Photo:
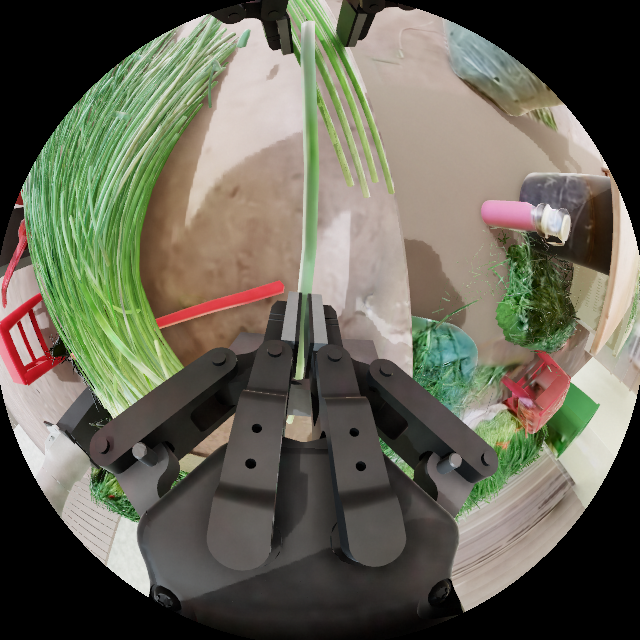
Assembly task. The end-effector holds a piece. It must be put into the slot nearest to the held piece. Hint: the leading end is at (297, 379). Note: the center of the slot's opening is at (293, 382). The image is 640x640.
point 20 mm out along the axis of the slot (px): (293, 356)
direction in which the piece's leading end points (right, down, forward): [-0.02, 0.92, 0.40]
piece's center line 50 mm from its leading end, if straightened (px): (296, 304)
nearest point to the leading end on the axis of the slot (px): (293, 380)
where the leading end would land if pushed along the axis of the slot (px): (297, 382)

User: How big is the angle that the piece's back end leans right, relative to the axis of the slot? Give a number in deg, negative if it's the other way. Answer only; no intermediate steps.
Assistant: -1
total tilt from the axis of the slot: 1°
